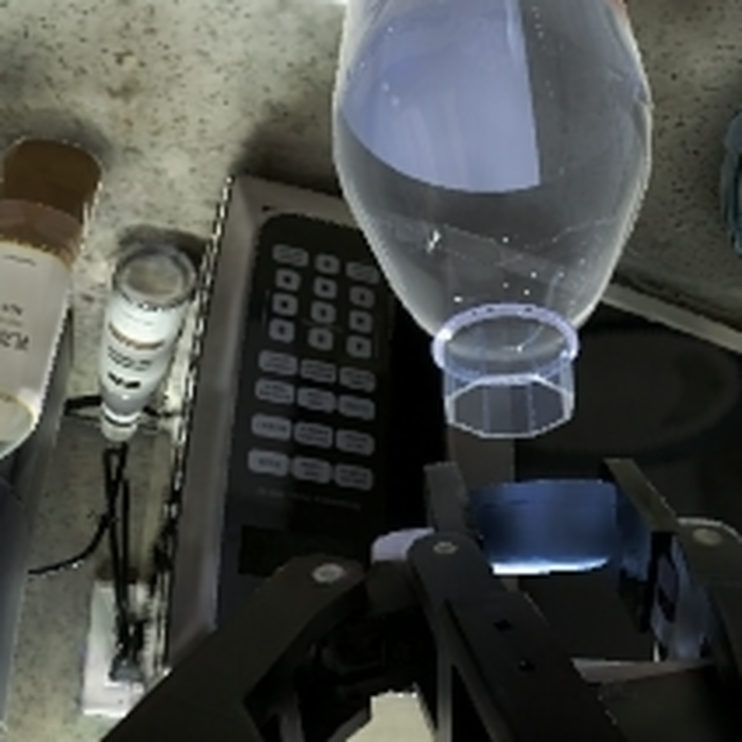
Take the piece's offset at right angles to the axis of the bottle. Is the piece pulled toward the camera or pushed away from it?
pushed
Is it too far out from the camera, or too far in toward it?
Too far out from the camera, 11.5 mm.
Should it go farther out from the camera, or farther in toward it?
Farther in toward the camera, 11.5 mm.
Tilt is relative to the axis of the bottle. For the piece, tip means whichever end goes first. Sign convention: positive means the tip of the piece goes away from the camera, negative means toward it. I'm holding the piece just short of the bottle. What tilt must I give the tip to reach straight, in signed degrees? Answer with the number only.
15
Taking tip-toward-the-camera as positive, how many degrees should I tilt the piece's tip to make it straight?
-15 degrees
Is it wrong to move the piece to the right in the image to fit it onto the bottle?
Yes
